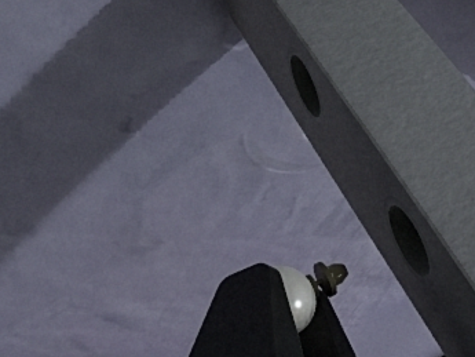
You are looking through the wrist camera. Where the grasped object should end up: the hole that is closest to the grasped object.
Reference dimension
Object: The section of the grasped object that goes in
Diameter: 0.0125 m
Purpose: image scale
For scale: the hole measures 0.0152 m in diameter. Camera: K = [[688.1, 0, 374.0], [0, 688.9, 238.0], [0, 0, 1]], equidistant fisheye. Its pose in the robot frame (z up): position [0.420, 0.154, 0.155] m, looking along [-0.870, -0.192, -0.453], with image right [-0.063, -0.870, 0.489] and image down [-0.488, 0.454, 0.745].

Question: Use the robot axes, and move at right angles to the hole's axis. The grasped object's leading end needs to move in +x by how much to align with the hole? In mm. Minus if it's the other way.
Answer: -0.2
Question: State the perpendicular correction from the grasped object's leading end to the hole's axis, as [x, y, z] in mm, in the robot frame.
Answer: [-0.2, 0.0, 0.4]
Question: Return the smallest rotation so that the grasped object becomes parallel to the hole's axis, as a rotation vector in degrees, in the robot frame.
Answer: [-4, 0, 7]
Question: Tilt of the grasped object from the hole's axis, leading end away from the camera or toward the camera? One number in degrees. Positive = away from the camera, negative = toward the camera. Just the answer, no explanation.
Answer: +8
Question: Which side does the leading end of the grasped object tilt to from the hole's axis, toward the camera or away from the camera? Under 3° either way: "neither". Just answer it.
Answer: away
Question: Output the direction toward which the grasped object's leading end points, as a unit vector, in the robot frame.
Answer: [-0.19, -0.98, -0.07]
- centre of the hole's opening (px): [408, 241]
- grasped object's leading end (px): [345, 269]
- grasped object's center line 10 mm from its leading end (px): [298, 292]
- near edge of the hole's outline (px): [419, 236]
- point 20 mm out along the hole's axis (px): [314, 287]
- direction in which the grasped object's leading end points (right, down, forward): [0.83, -0.40, 0.38]
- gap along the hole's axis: 13.3 mm
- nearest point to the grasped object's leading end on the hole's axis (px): [346, 271]
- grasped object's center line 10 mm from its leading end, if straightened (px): [297, 292]
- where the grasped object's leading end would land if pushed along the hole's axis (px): [407, 239]
